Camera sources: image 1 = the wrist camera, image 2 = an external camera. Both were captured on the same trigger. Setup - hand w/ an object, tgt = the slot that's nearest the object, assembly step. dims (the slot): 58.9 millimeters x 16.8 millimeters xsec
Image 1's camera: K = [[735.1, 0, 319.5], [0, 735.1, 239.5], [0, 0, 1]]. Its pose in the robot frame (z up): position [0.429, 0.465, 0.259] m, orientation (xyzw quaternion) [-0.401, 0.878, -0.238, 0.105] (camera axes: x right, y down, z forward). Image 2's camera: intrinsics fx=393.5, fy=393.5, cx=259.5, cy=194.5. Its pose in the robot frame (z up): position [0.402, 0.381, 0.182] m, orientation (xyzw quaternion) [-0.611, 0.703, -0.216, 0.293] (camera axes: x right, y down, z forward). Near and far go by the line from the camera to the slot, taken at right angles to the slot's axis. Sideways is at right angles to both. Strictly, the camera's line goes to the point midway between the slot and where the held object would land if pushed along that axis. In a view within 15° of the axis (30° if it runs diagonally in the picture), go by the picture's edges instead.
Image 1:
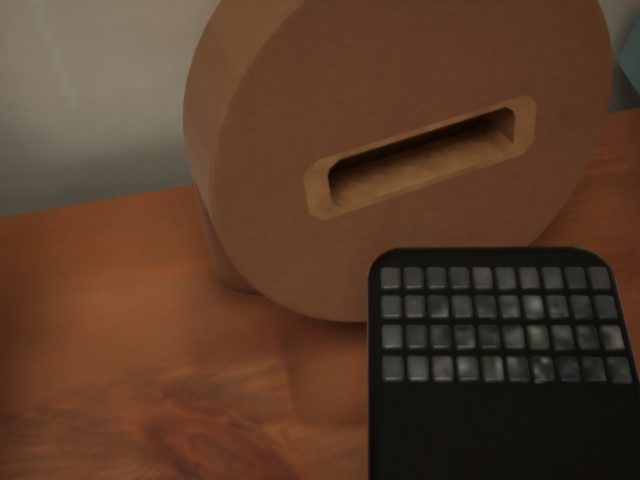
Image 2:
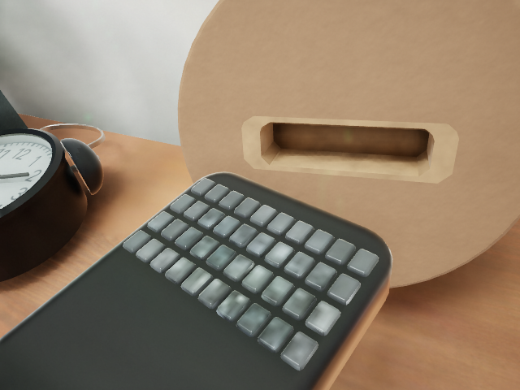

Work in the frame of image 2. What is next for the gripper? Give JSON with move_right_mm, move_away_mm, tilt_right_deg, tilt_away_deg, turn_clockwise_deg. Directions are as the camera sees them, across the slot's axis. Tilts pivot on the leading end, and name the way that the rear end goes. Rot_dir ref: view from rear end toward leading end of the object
{"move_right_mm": 5.0, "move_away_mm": -2.7, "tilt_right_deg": 18, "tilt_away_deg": -21, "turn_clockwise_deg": -2}

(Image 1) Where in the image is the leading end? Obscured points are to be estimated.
x=484, y=257

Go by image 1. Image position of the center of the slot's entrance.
x=424, y=157

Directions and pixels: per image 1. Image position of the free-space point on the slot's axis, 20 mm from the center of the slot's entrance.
x=457, y=194

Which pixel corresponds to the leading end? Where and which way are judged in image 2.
x=298, y=212

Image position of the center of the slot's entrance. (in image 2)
x=341, y=148

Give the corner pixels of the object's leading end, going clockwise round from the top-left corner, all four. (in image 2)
x=226, y=166, x=390, y=233, x=386, y=268, x=234, y=197

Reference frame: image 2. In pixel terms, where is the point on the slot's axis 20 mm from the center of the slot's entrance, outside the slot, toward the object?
x=333, y=172

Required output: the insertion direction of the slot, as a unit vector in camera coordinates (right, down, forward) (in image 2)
[0.29, -0.46, 0.84]

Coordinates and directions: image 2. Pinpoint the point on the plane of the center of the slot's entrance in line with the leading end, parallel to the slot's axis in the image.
x=325, y=150

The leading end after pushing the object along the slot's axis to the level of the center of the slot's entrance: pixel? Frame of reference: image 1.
x=407, y=166

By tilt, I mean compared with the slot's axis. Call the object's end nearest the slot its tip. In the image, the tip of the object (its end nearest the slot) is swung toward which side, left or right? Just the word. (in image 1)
right

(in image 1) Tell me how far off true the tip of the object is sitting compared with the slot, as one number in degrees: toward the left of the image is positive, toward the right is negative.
-27°

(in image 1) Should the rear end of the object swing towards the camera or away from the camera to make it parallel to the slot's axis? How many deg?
0°

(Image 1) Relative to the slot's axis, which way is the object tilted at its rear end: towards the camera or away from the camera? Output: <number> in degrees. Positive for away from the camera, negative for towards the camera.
0
